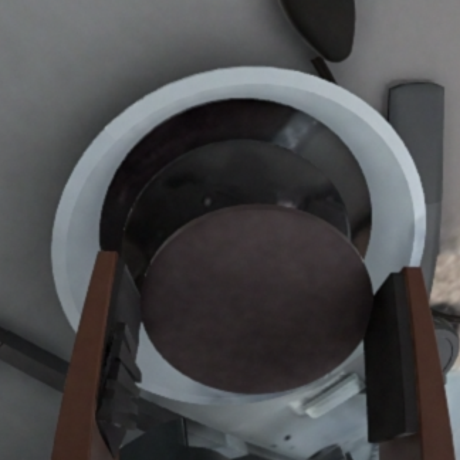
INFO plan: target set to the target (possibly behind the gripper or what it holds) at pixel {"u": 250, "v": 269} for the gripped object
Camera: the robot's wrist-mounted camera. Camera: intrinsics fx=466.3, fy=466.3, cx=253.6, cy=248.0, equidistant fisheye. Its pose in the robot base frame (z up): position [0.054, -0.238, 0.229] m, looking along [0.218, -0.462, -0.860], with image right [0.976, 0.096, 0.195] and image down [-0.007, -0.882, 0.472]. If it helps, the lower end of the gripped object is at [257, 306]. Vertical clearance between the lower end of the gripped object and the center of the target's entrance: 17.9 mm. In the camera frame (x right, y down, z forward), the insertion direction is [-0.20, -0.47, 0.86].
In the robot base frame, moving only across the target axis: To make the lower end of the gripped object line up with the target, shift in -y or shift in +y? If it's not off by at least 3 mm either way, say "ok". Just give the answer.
ok

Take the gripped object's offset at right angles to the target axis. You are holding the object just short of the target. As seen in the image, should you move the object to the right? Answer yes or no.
Yes

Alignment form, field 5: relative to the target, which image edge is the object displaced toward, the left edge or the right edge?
Left edge

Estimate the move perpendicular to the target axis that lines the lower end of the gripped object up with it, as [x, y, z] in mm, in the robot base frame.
[1.8, 0.4, 0.0]

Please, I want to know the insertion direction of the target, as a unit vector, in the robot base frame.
[0.00, 0.00, -1.00]

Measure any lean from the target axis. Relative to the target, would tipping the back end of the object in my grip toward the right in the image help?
Yes

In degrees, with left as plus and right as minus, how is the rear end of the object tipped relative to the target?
+10°

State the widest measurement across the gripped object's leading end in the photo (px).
227

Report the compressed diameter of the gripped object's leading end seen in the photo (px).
182

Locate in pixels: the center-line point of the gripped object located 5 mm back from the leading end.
[257, 319]

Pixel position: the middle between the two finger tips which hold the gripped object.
[258, 287]

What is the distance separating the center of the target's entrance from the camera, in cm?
13.3 cm

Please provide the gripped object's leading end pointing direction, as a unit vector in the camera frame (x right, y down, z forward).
[-0.02, -0.51, 0.86]

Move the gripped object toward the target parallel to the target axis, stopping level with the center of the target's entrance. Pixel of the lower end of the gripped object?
[244, 270]

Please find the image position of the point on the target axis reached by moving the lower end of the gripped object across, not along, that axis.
[264, 305]

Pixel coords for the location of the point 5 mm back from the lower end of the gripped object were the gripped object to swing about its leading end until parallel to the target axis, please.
[261, 318]
